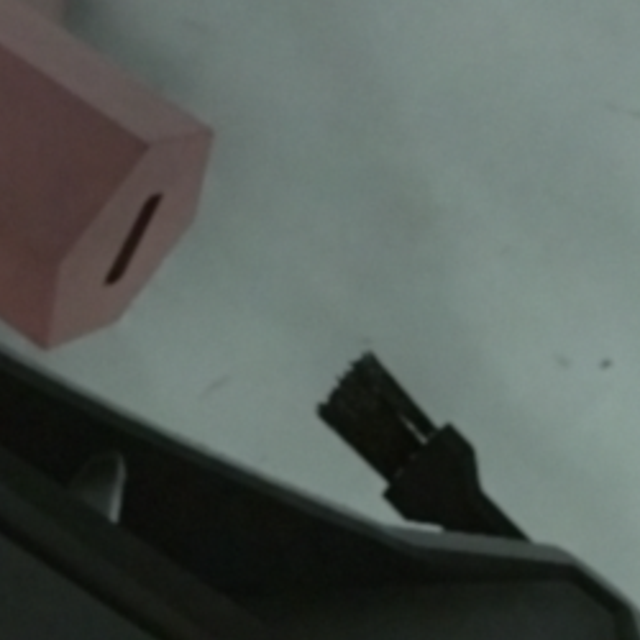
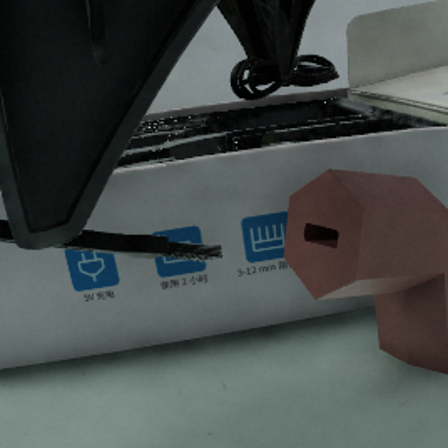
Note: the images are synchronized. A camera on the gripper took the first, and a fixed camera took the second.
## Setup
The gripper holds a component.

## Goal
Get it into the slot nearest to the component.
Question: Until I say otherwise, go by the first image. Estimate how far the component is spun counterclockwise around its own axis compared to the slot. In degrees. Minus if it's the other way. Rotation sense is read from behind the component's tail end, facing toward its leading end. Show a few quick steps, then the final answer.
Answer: Across its leading end, its midline runs from [314, 406] to [360, 347]
Matched to the slot, that would run from [308, 410] to [366, 344]
So it's rolled about 15° counterclockwise
Answer: 15
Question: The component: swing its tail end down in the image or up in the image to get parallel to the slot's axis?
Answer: Up
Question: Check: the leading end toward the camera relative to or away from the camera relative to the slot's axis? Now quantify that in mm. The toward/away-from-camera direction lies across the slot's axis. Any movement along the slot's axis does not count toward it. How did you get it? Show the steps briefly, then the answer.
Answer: The first image: leading end at [336, 377], slot at [132, 240]
The second image: leading end at [215, 254], slot at [320, 235]
Let g be the gap along the axis, d the offset away from the first image's camera, and s the offset downward in the first image
s ≈ -0.4 mm
In the first image it looks 27.7 mm out along the axis: 0.94 g + 0.33 d = 27.7
In the second image it looks 3.9 mm across the axis (down is positive): 0.84 d - 0.55 s = 3.9
Solving: g = 27.9 mm, d = 4.4 mm
Answer: Away, 4.4 mm
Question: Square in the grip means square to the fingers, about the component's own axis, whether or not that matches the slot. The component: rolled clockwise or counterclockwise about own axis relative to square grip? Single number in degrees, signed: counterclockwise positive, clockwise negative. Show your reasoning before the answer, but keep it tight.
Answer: Across its leading end, its midline runs from [314, 406] to [360, 347]
Square in the fingers, that would run from [308, 410] to [366, 344]
So it's rolled about 15° counterclockwise
Answer: 15
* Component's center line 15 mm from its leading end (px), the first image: [428, 473]
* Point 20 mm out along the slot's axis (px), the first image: [272, 337]
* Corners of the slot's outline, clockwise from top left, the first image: [147, 196], [165, 191], [119, 281], [100, 288]
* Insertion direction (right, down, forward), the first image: [-0.81, -0.54, 0.20]
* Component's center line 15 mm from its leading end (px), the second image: [148, 247]
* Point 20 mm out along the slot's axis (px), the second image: [251, 235]
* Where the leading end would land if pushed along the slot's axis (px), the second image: [315, 251]
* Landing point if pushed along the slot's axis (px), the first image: [145, 244]
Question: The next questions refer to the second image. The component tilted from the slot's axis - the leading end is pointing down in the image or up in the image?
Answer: Down
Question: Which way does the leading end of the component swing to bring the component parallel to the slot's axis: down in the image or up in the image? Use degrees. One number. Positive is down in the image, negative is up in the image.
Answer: -6
